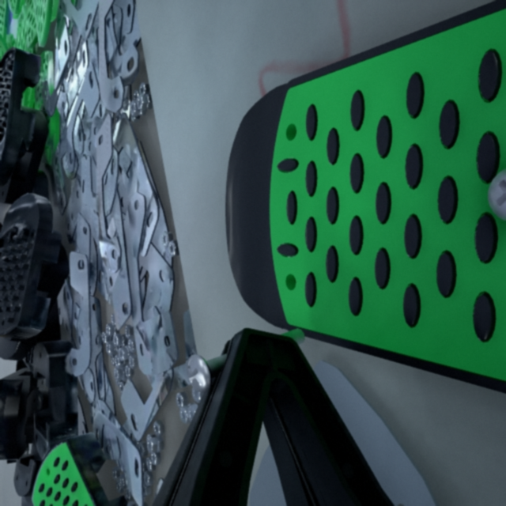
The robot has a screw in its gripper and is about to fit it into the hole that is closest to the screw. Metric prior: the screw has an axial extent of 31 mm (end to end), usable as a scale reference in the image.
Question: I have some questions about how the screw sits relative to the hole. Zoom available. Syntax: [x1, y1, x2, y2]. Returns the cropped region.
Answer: [160, 250, 370, 460]
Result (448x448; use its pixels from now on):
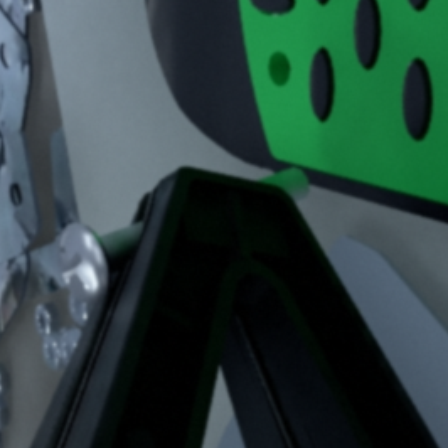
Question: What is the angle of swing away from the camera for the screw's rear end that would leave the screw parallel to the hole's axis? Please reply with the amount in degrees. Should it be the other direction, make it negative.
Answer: 5
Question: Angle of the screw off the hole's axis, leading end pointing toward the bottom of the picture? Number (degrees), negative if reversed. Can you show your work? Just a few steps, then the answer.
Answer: Leading end at (297,183)
30 mm back along its center line: (79,265)
If it were straight, that would be at (58,222)
The difference has a component of 43.4 px toward the bottom of the picture
At about 10.54 px/mm, that's 43.4 / 10.54 = 4.1 mm
Its rear end leans asin(4.1 / 30) = 8° that way, so its leading end points toward the top of the picture
So: -8
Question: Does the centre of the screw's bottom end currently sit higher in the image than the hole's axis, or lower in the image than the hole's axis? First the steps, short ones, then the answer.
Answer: Leading end at (297,183), hole at (279,68)
Gap along the axis ≈ 4.5 mm
Pushed straight in, it lands at (327,179)
Its miss has a component of 115.1 px toward the bottom of the picture
Scale that way ≈ 8.46 px/mm
Offset = 115.1 / 8.46 = 13.6 mm
So: Lower
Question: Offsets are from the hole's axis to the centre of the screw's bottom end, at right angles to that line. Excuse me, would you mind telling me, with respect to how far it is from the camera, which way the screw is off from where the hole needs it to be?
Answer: Too near the camera
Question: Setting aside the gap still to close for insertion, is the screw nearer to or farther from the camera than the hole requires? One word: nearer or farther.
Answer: nearer
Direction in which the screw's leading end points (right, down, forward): [0.75, -0.15, 0.64]
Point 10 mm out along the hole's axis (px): (212,74)
